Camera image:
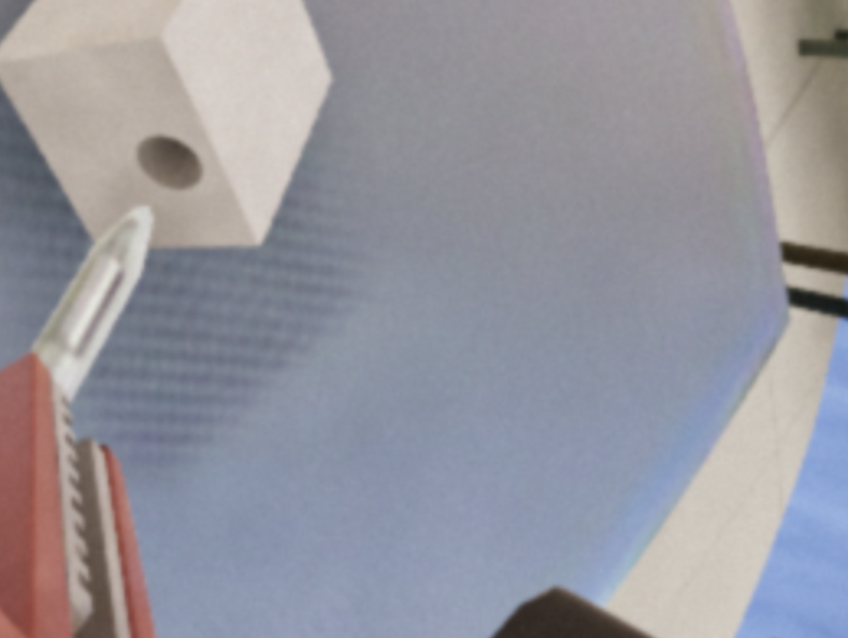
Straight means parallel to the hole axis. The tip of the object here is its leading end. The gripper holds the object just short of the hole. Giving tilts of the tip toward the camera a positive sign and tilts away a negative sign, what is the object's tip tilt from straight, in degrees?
-6°
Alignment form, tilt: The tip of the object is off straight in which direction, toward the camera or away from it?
The tip is off straight by 6° away from the camera.
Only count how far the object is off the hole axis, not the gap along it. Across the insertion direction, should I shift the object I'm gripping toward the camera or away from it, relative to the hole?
I should shift it toward the camera.
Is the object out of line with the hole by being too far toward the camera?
No
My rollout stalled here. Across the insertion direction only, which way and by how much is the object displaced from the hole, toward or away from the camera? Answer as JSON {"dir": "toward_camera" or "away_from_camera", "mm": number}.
{"dir": "away_from_camera", "mm": 6}
